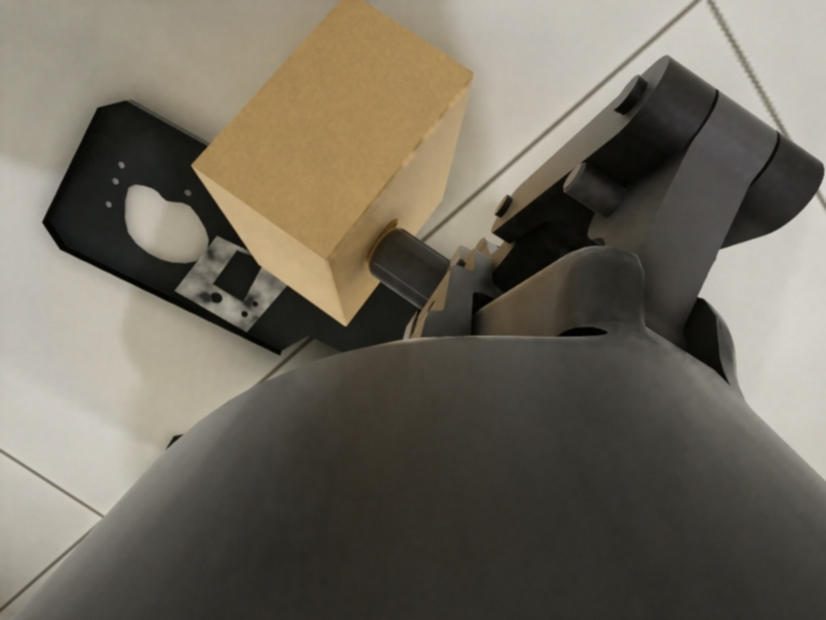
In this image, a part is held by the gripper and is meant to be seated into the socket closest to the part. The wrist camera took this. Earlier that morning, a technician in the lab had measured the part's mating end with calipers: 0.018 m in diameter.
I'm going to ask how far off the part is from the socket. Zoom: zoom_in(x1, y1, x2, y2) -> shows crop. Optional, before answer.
zoom_in(290, 170, 450, 330)
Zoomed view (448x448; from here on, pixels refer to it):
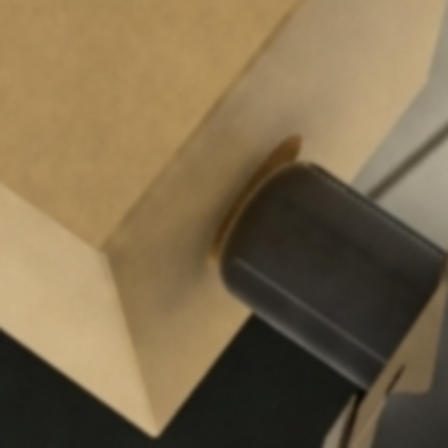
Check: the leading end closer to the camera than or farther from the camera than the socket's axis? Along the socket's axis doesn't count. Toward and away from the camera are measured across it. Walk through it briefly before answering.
Leading end at (250, 213), socket at (255, 201)
Gap along the axis ≈ 1.3 mm
Pushed straight in, it lands at (240, 207)
Its miss has a component of 8.5 px closer to the camera
Scale that way ≈ 1.77 px/mm
Offset = 8.5 / 1.77 = 4.8 mm
Answer: Closer
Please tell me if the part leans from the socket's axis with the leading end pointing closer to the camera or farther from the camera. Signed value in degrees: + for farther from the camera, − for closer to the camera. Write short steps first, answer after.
If it were straight, the part would be seen about 79° from end-on
It's seen about 77° from end-on
Its tail end leans 79 - 77 = 2° closer to the camera, so its leading end points farther from the camera
Answer: 2
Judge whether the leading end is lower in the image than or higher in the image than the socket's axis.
Lower
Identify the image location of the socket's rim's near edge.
(241, 190)
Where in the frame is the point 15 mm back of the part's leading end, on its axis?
(357, 287)
